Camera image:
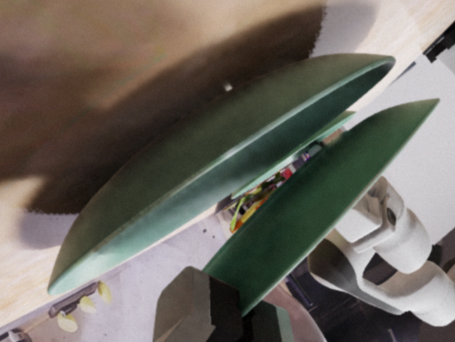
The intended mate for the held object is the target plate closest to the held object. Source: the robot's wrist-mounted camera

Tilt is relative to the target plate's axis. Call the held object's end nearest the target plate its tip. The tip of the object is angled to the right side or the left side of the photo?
It is angled to the left side.

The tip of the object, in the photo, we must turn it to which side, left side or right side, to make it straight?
right

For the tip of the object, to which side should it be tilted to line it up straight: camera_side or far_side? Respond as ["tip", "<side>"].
["tip", "camera_side"]

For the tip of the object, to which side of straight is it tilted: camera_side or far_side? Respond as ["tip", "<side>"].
["tip", "far_side"]

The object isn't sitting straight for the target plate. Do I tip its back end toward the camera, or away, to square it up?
Away

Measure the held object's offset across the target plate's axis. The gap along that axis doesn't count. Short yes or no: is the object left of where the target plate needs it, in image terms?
No
